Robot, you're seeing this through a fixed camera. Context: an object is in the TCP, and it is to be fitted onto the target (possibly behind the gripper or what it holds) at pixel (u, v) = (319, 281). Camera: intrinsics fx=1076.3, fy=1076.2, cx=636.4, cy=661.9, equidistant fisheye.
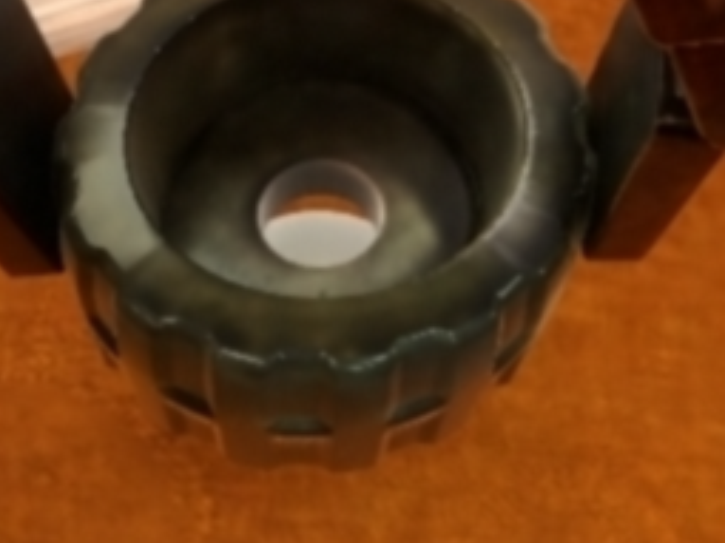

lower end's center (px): (318,249)
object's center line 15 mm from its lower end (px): (322,189)
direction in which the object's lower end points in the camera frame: [-0.29, 0.10, 0.95]
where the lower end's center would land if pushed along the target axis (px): (317,265)
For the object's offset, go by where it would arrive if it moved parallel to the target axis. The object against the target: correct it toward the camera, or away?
toward the camera
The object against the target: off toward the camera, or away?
away
